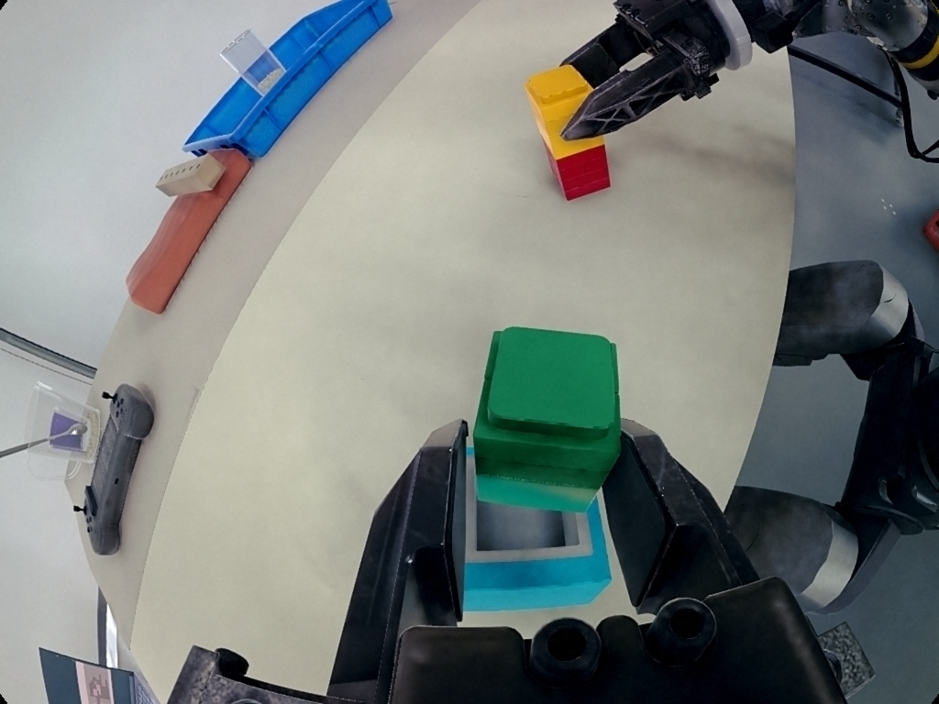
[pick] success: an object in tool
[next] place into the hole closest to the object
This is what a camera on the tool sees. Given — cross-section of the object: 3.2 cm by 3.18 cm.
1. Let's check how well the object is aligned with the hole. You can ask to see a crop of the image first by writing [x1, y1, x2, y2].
[350, 270, 750, 670]
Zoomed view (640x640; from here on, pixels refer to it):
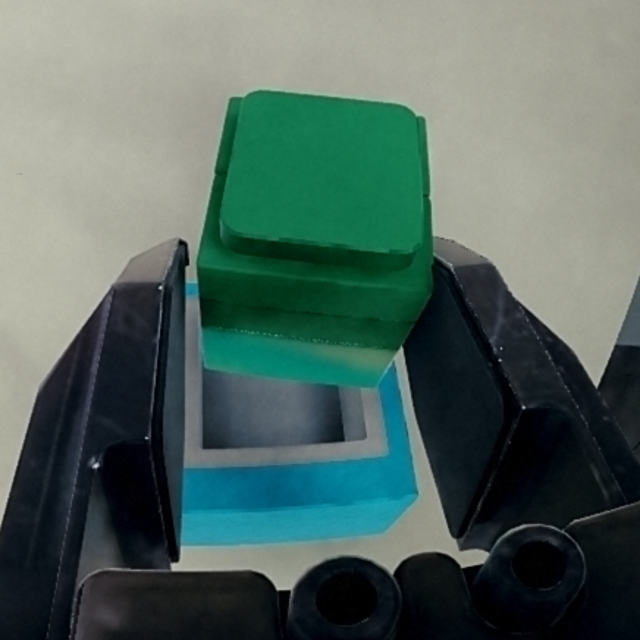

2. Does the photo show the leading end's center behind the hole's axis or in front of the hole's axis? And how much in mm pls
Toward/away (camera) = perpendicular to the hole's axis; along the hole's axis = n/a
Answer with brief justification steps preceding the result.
Leading end at (300, 303), hole at (278, 373)
Gap along the axis ≈ 33.4 mm
Pushed straight in, it lands at (287, 380)
Its miss has a component of 5.8 px toward the viewer
Scale that way ≈ 3.74 px/mm
Offset = 5.8 / 3.74 = 1.6 mm
So: In front, 1.6 mm

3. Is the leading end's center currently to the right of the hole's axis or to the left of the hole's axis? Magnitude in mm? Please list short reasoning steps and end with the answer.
Leading end at (300, 303), hole at (278, 373)
Gap along the axis ≈ 33.4 mm
Pushed straight in, it lands at (287, 380)
Its miss has a component of 9.3 px to the right
Scale that way ≈ 4.25 px/mm
Offset = 9.3 / 4.25 = 2.2 mm
So: Right, 2.2 mm

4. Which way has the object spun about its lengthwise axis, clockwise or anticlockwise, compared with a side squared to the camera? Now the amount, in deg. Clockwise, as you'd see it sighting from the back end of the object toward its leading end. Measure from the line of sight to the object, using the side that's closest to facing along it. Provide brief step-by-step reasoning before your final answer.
Across its leading end, its midline runs from (218, 293) to (381, 312)
Square to the camera, that would run from (219, 287) to (380, 318)
So it's rolled about 5° anticlockwise
So: Anticlockwise, 5°

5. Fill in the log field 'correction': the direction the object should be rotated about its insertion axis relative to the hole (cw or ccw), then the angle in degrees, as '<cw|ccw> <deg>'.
ccw 11

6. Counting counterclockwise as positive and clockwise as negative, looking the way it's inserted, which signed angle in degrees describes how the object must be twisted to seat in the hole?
11°

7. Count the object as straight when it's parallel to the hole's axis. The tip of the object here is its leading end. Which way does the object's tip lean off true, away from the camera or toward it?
Away

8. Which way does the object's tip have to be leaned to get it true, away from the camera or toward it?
Toward
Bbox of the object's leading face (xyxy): [203, 225, 383, 389]
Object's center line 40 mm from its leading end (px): (324, 177)
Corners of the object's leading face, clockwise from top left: (230, 225), (383, 242), (377, 389), (203, 368)
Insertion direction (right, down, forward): [0.05, 0.75, 0.66]
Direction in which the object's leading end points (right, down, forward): [0.05, 0.66, 0.75]
